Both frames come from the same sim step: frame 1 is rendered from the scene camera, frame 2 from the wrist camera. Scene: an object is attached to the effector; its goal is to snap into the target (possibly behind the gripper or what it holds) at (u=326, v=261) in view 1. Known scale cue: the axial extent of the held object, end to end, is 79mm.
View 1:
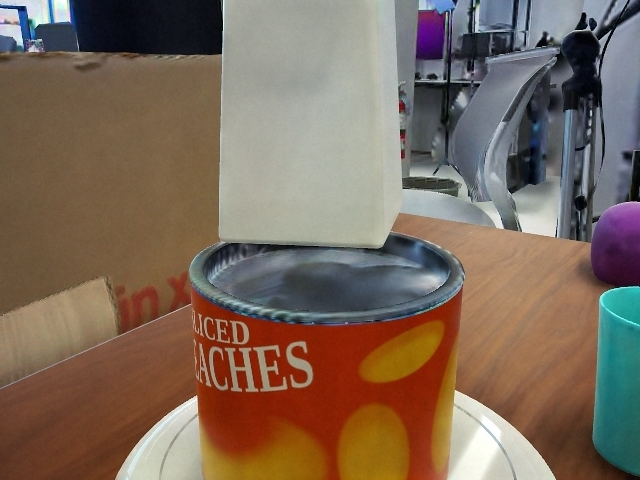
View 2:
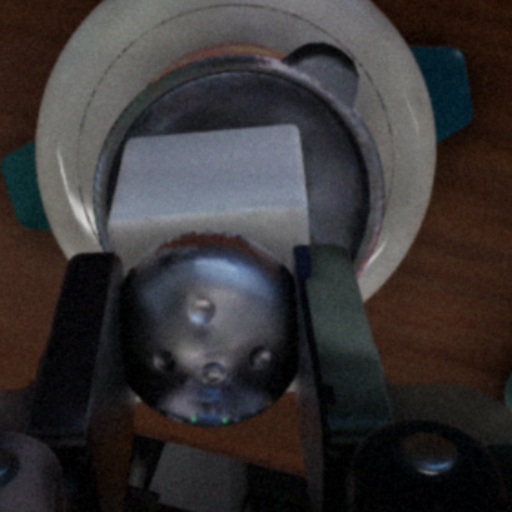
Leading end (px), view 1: x=318, y=224
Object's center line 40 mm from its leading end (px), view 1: x=311, y=40
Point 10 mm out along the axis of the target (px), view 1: x=326, y=220
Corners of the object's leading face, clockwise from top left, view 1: x=216, y=244, x=270, y=204, x=403, y=208, x=383, y=250
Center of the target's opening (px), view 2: x=237, y=204
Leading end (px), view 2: x=217, y=213
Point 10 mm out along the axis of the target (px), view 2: x=238, y=216
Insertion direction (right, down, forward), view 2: [0.05, -0.31, 0.95]
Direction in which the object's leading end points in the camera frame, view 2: [0.05, -0.27, 0.96]
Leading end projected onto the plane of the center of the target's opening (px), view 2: x=218, y=202
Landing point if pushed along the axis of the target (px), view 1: x=318, y=266
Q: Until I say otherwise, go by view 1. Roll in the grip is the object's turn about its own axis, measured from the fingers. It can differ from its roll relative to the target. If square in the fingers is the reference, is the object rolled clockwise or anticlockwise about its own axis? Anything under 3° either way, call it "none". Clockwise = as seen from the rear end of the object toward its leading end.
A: none
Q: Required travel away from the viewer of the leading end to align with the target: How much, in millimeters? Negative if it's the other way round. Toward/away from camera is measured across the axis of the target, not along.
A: 3.8
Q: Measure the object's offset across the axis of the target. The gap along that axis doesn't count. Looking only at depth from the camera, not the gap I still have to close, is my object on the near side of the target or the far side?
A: It's on the near side.
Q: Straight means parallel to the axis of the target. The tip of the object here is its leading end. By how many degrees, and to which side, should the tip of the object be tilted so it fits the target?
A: 2° to the left
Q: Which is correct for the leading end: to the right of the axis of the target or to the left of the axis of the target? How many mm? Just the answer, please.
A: Left, 1.9 mm
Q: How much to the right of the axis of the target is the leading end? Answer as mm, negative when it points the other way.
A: -1.9
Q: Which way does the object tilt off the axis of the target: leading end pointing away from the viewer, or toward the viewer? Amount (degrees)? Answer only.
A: 0°
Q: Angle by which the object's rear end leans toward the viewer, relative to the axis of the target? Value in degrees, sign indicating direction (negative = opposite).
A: 0
